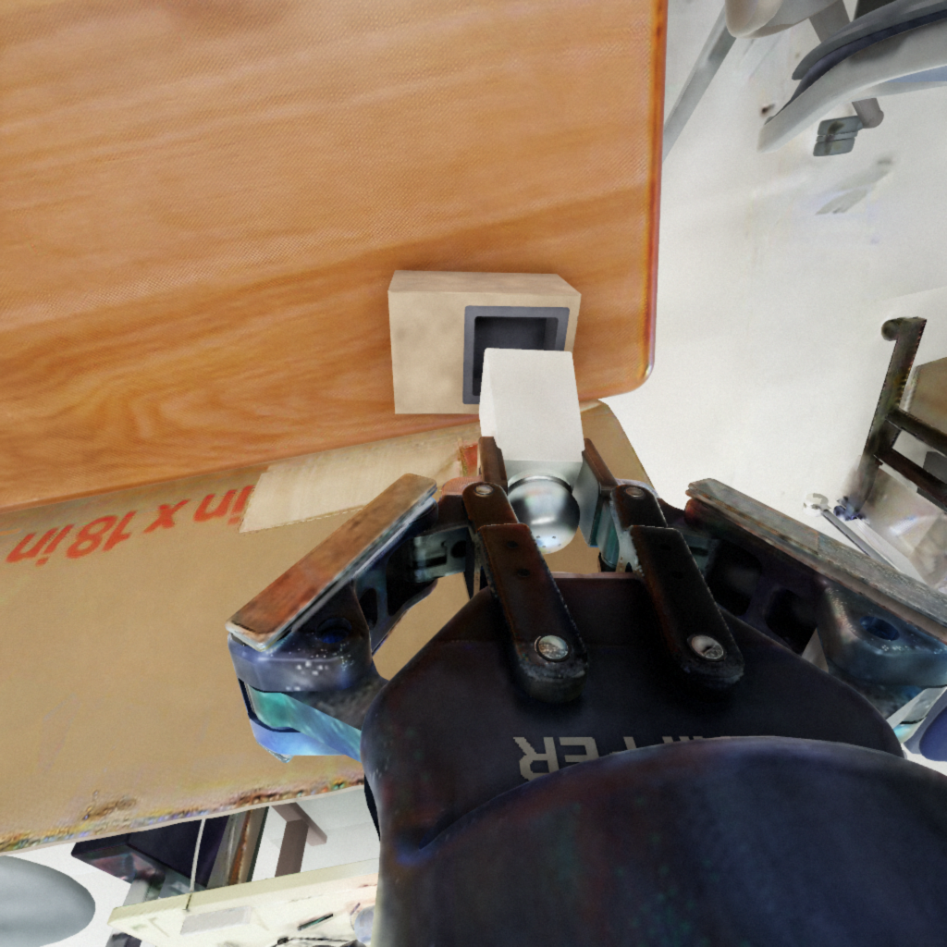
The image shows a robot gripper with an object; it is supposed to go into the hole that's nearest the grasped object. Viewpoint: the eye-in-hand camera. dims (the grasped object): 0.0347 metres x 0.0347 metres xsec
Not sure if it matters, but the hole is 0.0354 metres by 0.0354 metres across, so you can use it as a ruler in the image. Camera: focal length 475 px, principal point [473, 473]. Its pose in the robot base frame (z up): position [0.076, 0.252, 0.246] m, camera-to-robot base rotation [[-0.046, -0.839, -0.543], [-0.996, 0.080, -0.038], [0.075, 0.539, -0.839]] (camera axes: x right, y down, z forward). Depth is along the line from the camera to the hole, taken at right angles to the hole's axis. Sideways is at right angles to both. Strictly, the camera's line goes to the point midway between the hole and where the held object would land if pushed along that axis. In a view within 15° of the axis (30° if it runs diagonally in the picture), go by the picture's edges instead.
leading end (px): [522, 383]
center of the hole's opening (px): [513, 358]
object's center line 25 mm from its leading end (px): [528, 425]
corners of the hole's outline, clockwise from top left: [474, 316], [558, 317], [548, 395], [472, 395]
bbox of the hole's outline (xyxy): [472, 316, 558, 395]
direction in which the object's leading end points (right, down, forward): [-0.02, -0.76, 0.65]
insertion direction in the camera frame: [-0.08, -0.54, 0.84]
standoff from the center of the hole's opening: 0.0133 m
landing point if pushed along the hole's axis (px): [517, 372]
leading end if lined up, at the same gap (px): [518, 368]
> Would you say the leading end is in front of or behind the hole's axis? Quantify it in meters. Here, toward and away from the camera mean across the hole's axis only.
0.0069 m behind
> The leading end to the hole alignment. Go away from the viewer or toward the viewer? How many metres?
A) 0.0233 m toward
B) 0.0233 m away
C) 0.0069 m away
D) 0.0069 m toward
D
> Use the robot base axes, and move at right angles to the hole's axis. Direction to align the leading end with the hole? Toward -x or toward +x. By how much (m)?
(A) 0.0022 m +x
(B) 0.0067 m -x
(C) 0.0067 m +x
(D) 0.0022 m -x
C
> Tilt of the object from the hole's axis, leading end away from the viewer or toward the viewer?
toward
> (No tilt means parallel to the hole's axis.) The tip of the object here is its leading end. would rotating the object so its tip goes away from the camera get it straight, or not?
yes
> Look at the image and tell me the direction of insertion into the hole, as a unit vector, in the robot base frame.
[0.00, 0.00, -1.00]
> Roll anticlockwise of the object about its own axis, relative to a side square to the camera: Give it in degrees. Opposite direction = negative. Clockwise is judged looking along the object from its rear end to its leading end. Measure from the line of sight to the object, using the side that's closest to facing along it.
-14
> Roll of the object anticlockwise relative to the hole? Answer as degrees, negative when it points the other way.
-1
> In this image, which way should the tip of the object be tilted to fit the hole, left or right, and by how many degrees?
Left, 10 degrees
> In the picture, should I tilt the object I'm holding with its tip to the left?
Yes
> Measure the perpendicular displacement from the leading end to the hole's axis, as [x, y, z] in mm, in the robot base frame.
[6.7, 1.8, 0.0]
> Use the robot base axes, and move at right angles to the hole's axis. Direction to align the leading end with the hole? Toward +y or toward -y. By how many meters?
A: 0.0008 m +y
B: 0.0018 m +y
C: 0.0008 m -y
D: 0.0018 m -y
B
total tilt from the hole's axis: 17 degrees
